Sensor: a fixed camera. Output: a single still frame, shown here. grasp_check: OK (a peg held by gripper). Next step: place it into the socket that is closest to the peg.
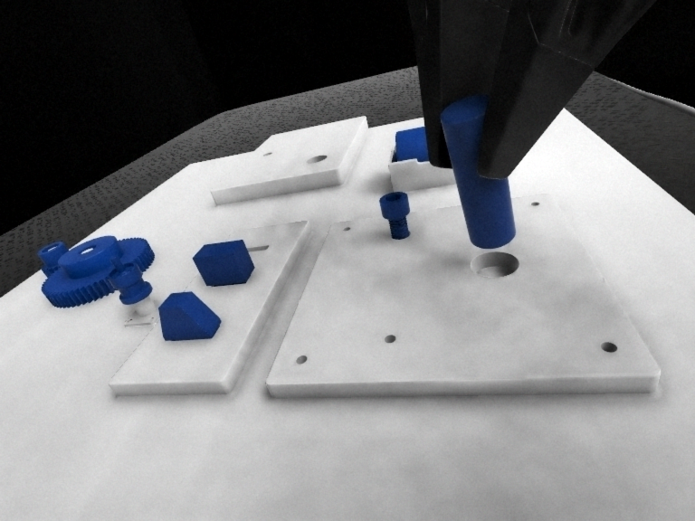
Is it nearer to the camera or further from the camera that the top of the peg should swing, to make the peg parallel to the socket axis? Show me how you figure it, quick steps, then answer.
Lower end at (492, 234)
30 mm back along its center line: (478, 164)
If it were straight, that would be at (488, 155)
The difference has a component of 5.7 px nearer to the camera
At about 1.1 px/mm, that's 5.7 / 1.1 = 5.2 mm
Its top leans asin(5.2 / 30) = 10° that way, so its lower end points further from the camera
=> further
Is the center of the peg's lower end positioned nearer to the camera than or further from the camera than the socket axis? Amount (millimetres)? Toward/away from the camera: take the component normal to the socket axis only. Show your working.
Lower end at (492, 234), socket at (494, 263)
Gap along the axis ≈ 13.1 mm
Pushed straight in, it lands at (494, 264)
Its miss has a component of 0.8 px nearer to the camera
Scale that way ≈ 1.48 px/mm
Offset = 0.8 / 1.48 = 0.5 mm
=> 0.5 mm nearer
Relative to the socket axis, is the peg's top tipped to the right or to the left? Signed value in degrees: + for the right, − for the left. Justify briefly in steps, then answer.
Lower end at (492, 234)
30 mm back along its center line: (478, 164)
If it were straight, that would be at (488, 155)
The difference has a component of 9.9 px to the left
At about 3.3 px/mm, that's 9.9 / 3.3 = 3.0 mm
Its top leans asin(3.0 / 30) = 6° that way, so its lower end points to the right
=> -6
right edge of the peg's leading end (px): (516, 231)
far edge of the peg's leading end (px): (491, 221)
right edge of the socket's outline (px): (518, 262)
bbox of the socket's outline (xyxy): [470, 251, 518, 277]
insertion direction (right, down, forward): [0.23, 0.83, 0.51]
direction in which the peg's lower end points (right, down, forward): [0.37, 0.71, 0.60]
